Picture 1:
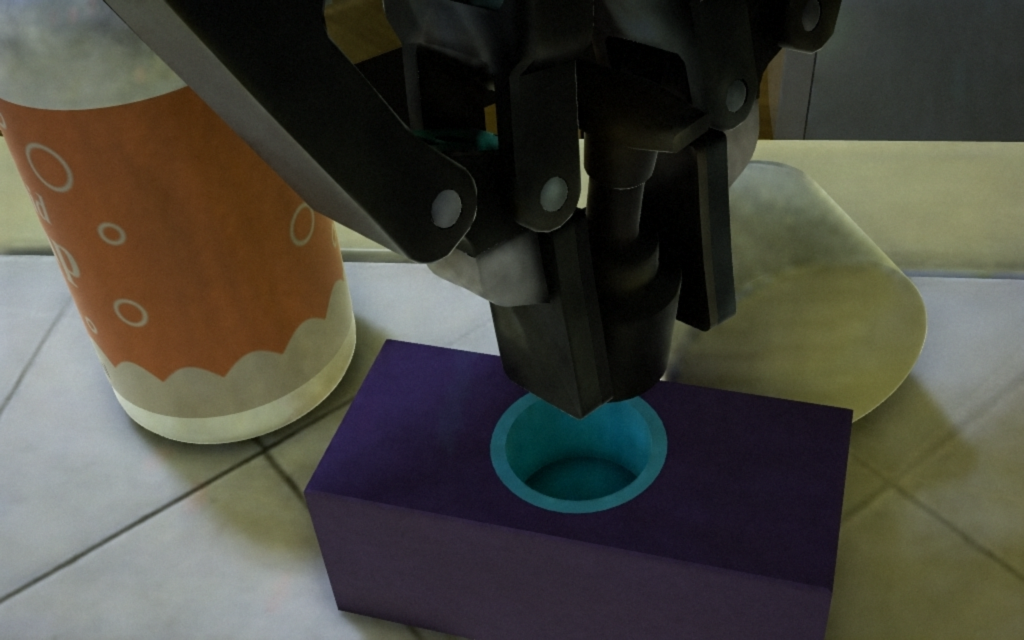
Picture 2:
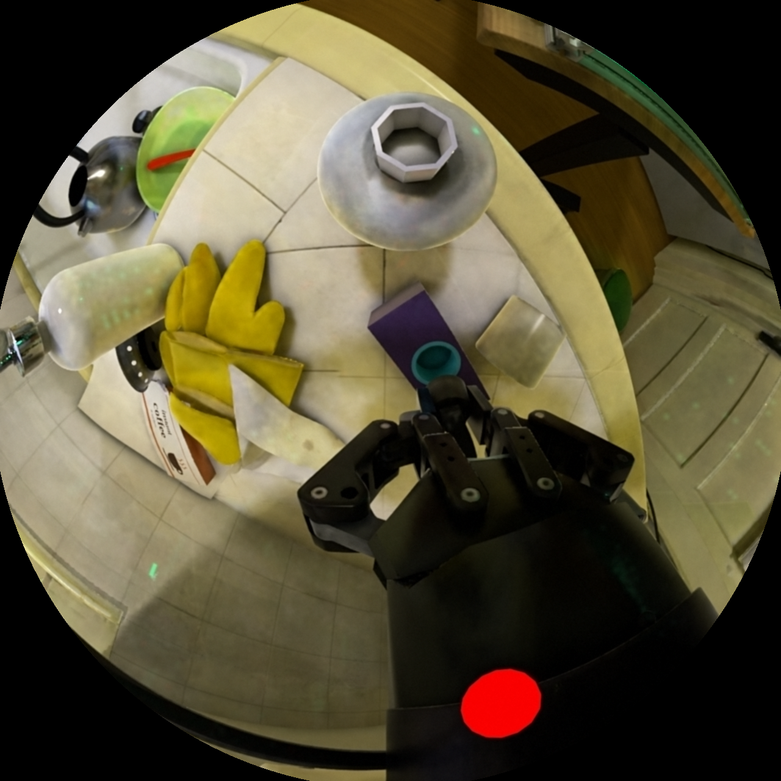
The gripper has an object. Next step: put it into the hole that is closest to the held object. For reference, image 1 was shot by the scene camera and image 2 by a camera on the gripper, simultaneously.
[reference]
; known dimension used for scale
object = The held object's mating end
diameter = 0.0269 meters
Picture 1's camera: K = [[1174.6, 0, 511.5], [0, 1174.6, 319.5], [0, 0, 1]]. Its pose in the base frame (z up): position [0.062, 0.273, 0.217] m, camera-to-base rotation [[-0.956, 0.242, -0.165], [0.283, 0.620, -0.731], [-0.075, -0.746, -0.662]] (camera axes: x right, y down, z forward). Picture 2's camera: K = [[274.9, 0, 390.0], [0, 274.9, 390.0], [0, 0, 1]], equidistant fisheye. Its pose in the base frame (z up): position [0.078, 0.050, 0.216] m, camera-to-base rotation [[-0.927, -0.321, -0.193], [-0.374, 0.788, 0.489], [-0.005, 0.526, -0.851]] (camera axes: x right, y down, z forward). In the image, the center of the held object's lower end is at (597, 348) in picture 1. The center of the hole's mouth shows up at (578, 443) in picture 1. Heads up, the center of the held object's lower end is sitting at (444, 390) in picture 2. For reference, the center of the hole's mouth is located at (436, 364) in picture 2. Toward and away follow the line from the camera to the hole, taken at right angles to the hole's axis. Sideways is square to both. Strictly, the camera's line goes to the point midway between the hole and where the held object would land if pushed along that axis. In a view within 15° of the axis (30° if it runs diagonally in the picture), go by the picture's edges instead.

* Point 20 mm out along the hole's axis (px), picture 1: (574, 371)
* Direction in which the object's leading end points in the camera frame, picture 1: [-0.05, 0.68, 0.73]
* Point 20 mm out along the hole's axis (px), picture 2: (440, 378)
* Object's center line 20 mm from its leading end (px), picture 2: (450, 412)
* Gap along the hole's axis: 0.0281 m
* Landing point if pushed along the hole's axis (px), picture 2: (438, 370)
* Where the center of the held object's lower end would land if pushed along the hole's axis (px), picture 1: (600, 450)

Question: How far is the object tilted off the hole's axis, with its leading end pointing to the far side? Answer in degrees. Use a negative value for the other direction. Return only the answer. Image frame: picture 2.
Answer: -8.9

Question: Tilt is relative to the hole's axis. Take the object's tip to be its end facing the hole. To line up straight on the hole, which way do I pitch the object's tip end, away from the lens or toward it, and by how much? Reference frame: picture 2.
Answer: Away from the lens, 8.9°

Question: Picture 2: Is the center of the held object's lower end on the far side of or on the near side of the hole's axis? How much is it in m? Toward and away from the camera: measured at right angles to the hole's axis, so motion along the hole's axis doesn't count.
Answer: Far side, 0.0050 m

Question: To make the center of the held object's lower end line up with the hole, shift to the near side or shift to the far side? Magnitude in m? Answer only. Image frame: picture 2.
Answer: Near side, 0.0050 m

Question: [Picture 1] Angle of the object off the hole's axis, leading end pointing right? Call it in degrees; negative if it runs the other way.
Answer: -7.1
